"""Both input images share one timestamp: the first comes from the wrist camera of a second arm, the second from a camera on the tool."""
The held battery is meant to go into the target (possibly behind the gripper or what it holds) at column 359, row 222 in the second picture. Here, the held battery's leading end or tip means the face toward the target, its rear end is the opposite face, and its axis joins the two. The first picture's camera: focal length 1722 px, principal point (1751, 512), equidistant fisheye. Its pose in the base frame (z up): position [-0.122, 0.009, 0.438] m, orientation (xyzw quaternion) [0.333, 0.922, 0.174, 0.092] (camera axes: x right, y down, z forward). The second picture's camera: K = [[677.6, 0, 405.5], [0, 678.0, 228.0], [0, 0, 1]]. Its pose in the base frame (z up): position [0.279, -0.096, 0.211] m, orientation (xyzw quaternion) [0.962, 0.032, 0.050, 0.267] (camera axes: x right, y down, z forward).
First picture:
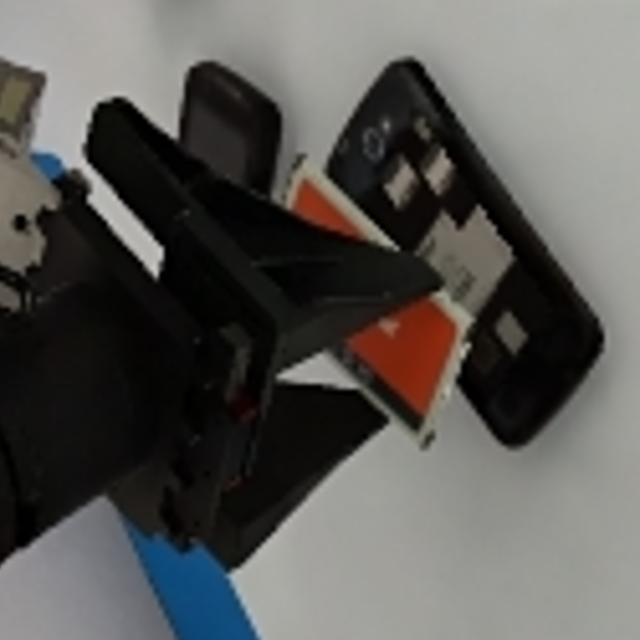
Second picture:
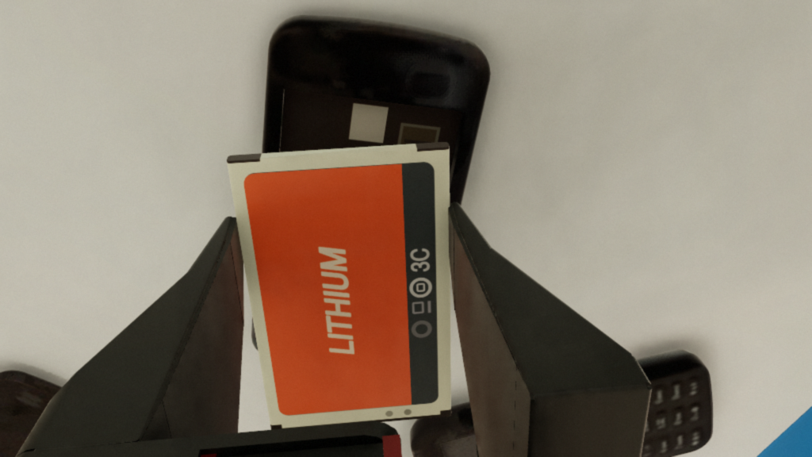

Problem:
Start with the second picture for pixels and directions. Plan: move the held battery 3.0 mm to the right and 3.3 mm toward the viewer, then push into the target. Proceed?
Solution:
Not yet. That move goes the wrong way. Swing the held battery's rear end 5° away from the viewer, pivoting on its leading end. Turn it 11° clockwise, as seen from its rear end. Shift the held battery 3.0 mm to the right and 3.3 mm away from the viewer. Then guide it straight in.
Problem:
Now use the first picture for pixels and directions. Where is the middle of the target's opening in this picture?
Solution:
(446, 261)
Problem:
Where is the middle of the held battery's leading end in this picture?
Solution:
(364, 301)
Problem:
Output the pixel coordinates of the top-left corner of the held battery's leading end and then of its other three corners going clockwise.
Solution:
(303, 152), (478, 321), (429, 446), (262, 282)
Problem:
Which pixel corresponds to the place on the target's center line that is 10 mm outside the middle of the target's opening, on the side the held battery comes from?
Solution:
(426, 269)
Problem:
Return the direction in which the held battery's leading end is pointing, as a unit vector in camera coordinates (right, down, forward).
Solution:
[0.00, -0.44, 0.90]
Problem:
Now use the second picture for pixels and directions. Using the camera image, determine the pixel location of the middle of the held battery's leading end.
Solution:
(351, 295)
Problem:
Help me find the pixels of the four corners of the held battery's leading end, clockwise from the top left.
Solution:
(228, 155), (447, 141), (449, 407), (272, 422)
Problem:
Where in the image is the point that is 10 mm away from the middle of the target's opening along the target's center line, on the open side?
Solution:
(359, 238)
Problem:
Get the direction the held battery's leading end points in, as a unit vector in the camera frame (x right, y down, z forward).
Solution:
[-0.09, -0.45, 0.89]
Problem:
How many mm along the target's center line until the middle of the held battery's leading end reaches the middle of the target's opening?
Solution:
45.4 mm
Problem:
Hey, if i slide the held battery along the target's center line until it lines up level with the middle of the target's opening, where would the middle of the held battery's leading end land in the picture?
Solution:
(350, 214)
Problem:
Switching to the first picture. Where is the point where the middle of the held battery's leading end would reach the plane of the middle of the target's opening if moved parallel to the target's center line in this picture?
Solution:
(454, 261)
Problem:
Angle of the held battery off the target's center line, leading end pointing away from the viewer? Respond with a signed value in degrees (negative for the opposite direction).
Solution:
2
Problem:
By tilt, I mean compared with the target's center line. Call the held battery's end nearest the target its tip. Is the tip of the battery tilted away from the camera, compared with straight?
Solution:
Yes
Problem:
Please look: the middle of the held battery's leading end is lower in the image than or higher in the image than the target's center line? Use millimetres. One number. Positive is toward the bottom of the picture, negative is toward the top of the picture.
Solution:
1.1
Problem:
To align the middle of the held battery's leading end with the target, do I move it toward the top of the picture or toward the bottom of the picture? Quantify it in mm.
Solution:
Up, 1.1 mm
